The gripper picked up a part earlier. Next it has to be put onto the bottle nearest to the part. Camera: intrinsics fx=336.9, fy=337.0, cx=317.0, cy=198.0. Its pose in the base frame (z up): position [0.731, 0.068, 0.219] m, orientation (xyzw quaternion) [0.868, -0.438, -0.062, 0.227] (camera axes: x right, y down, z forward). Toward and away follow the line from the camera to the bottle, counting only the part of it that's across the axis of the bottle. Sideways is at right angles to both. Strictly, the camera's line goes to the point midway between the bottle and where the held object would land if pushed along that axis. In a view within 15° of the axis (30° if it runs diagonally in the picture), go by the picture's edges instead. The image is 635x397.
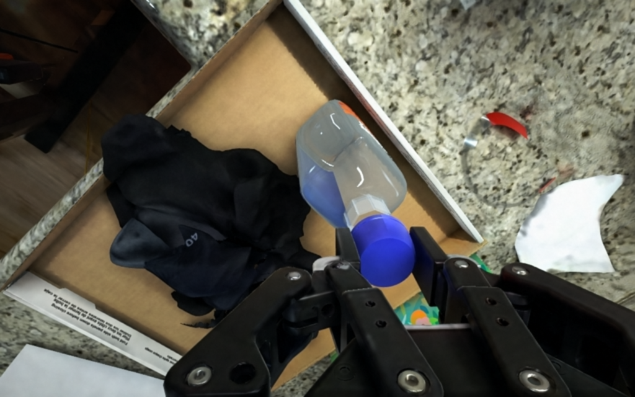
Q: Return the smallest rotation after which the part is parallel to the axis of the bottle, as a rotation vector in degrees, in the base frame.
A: [8, -4, 0]
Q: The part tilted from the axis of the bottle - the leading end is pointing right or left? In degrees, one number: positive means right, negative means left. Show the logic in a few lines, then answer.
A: Leading end at (377, 242)
20 mm back along its center line: (386, 261)
If it were straight, that would be at (388, 266)
The difference has a component of 0.0 px left
At about 2.2 px/mm, that's 0.0 / 2.2 = 0.0 mm
Its back end leans asin(0.0 / 20) = 0° that way
=> 0
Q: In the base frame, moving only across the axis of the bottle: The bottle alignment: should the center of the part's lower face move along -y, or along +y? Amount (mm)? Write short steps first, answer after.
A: Move right ≈ 0.2 mm, along [0.88, -0.47, 0.00]
Move to the far side ≈ 0.4 mm, along [-0.47, -0.88, 0.00]
y: 0.2 × -0.47 + 0.4 × -0.88 = -0.4 mm
=> -y, 0.4 mm
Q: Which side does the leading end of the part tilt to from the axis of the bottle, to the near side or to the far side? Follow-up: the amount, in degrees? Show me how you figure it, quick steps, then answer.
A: If it were straight, the part would be seen about 37° from end-on
It's seen about 28° from end-on
Its back end leans 37 - 28 = 9° to the near side, so its leading end points to the far side
=> far side, 9°
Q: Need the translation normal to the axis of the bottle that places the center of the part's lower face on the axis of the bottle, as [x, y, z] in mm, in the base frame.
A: [0.0, -0.5, 0.0]
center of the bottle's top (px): (372, 228)
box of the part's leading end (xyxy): [347, 213, 408, 269]
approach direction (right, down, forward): [-0.09, -0.45, 0.89]
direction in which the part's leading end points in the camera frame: [-0.03, -0.32, 0.95]
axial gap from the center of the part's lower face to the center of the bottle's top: 14.0 mm
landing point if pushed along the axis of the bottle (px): (371, 227)
